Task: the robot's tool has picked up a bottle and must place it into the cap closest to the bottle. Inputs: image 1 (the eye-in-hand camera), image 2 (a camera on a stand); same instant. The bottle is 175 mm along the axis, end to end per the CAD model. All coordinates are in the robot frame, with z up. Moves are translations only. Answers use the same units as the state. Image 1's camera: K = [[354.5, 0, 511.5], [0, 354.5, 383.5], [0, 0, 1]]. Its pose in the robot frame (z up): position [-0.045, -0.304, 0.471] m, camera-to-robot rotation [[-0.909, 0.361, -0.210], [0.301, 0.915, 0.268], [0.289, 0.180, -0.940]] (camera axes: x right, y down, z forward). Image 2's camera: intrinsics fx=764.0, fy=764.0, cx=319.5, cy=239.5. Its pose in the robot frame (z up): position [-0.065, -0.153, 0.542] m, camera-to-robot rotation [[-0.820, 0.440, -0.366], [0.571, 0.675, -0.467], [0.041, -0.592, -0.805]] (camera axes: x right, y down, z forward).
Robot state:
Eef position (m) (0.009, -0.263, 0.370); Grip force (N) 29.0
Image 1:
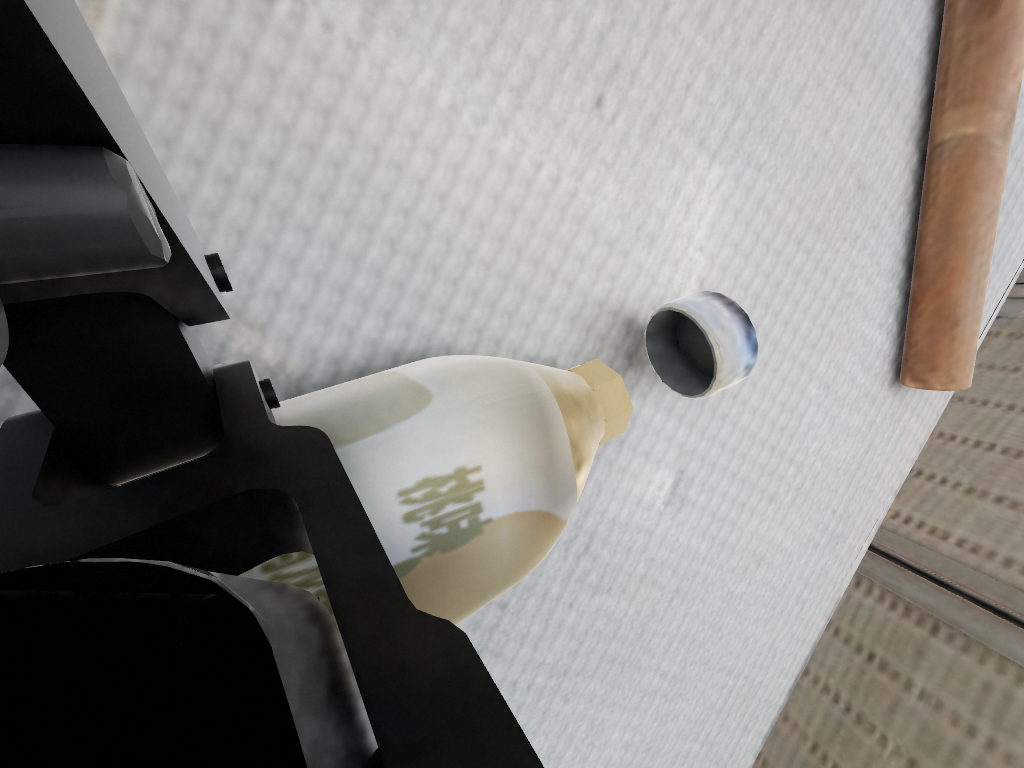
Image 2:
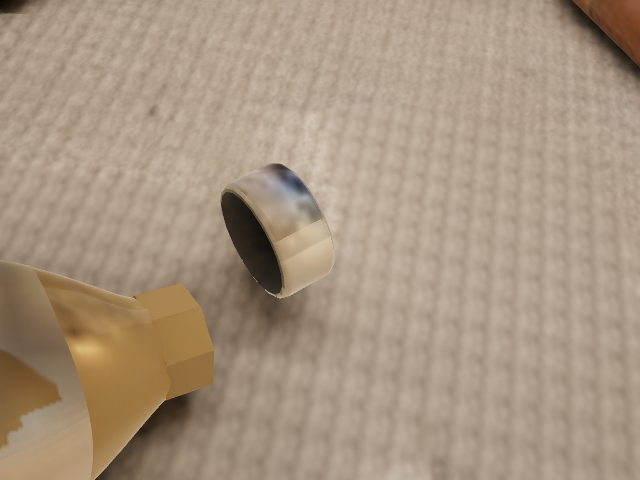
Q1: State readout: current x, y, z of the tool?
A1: (0.009, -0.263, 0.370)
